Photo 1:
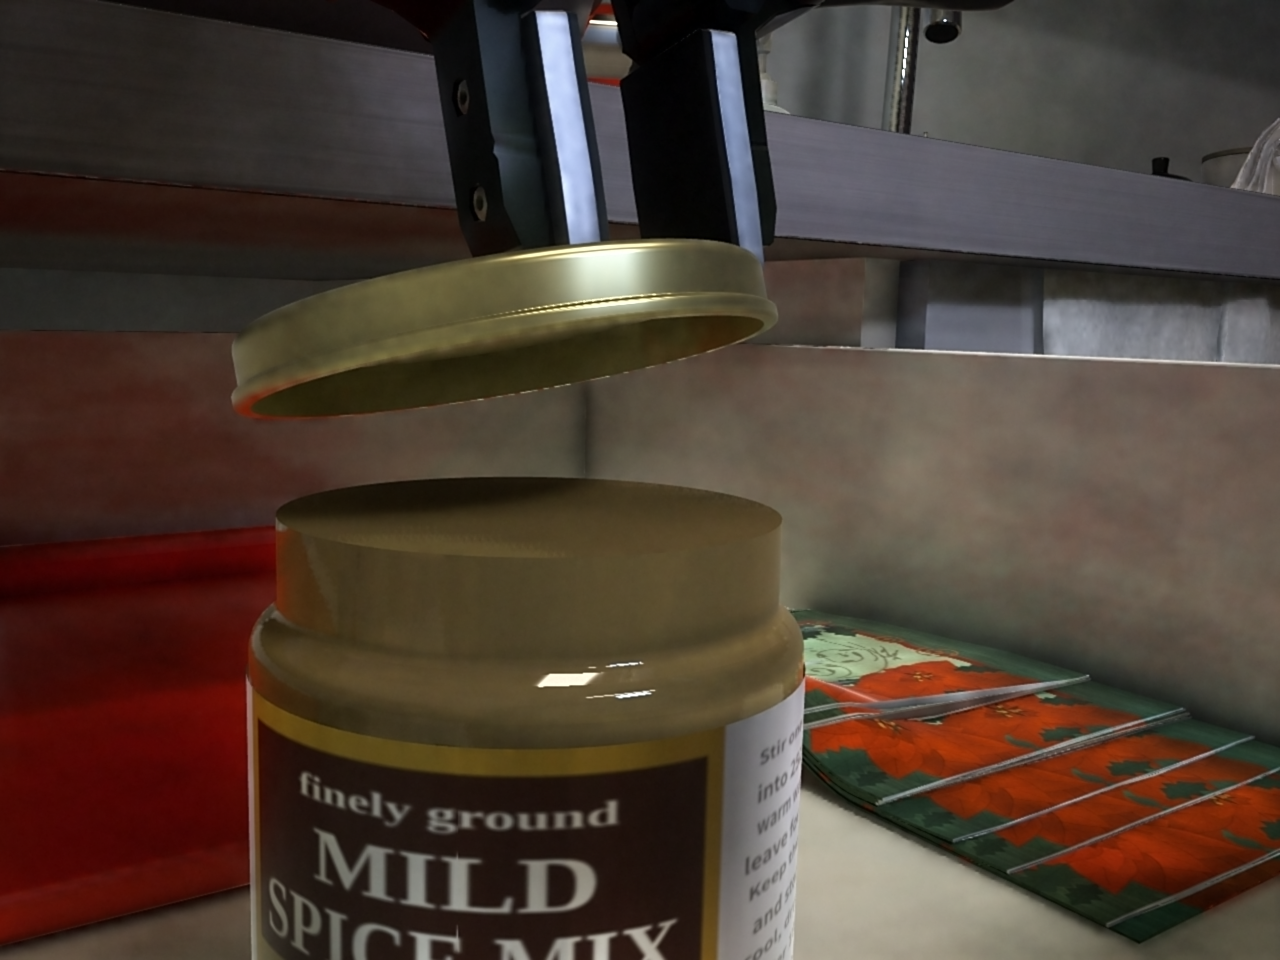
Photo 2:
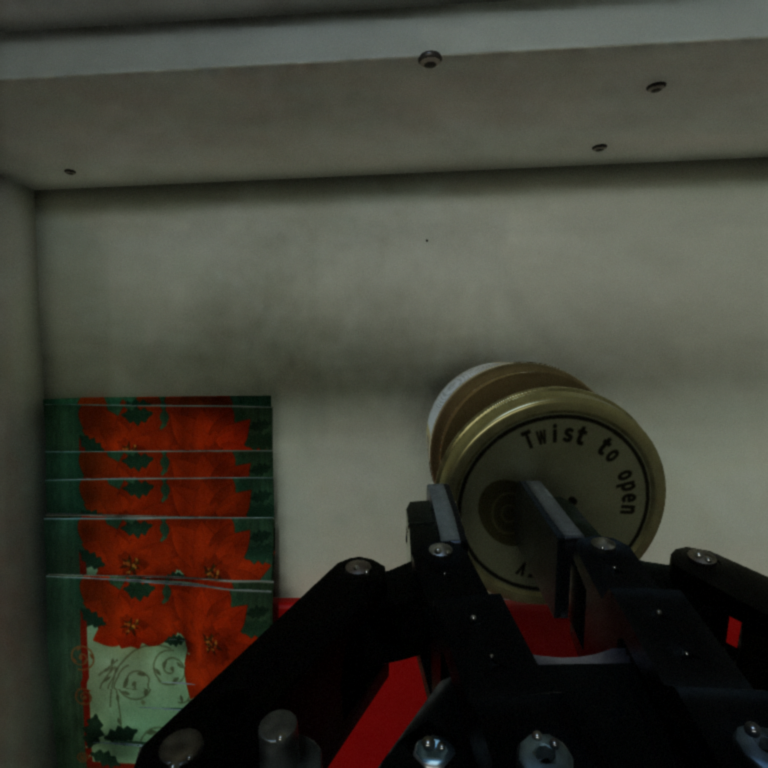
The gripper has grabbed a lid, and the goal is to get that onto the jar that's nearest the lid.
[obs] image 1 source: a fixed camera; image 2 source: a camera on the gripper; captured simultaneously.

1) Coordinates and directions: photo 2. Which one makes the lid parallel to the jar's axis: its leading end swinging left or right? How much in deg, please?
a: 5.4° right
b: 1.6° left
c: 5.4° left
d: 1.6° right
a
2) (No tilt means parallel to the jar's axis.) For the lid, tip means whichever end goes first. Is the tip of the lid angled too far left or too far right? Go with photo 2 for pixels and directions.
Too far left
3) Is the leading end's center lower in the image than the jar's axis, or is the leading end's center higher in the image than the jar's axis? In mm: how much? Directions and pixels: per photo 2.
6 mm lower
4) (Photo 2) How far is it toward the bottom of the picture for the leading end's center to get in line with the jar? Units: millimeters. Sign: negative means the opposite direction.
-6
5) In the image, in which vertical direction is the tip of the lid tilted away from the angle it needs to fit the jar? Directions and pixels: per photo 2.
Up
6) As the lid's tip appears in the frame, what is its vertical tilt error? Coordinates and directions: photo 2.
Tip tilted up
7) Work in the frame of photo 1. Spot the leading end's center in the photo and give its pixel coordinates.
(513, 371)
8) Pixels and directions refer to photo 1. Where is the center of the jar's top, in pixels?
(533, 508)
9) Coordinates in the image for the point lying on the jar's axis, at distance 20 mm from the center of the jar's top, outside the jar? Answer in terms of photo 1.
(535, 358)
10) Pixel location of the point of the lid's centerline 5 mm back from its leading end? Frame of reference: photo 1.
(506, 335)
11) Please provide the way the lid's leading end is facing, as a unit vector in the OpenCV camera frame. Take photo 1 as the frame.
[0.17, 0.98, 0.00]
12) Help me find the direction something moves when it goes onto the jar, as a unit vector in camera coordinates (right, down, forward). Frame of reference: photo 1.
[-0.02, 0.99, 0.13]
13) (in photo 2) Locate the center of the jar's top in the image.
(533, 464)
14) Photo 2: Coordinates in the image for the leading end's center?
(544, 494)
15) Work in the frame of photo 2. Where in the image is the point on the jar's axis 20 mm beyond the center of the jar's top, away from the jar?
(546, 475)
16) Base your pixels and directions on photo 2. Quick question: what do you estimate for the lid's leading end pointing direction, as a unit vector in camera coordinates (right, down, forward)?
[-0.04, -0.25, 0.97]
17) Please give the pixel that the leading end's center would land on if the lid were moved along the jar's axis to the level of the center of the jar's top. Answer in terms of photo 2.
(532, 482)
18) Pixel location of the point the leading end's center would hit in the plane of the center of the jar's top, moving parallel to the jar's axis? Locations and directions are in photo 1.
(511, 502)
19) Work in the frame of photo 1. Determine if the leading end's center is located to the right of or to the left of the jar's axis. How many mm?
3 mm left
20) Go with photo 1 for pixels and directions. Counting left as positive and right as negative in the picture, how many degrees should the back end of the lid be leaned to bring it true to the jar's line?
-10.7°
